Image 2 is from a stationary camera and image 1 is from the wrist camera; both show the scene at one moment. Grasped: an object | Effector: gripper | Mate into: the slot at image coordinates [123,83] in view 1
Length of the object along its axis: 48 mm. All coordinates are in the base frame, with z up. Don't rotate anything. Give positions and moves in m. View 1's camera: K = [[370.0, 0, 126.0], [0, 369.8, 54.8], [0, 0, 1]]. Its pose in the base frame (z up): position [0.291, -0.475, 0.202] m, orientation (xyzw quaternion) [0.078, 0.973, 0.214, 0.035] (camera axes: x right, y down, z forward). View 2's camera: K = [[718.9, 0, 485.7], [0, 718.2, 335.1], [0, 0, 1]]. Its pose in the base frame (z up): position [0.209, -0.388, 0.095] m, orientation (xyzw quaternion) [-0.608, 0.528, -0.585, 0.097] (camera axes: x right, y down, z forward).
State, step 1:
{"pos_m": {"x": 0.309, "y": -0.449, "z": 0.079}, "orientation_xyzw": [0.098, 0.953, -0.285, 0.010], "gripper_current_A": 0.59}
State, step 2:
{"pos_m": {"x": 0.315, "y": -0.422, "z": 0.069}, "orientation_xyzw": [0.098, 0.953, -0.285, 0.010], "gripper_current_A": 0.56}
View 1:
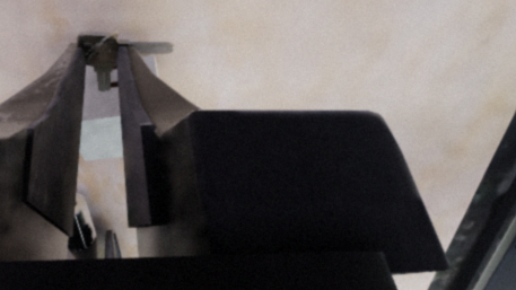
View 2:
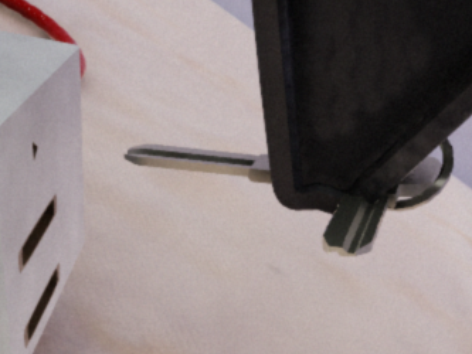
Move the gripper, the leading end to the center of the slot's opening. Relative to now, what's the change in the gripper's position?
{"x": -0.008, "y": 0.005, "z": -0.014}
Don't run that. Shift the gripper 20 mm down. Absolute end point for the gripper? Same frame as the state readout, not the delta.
{"x": 0.315, "y": -0.422, "z": 0.049}
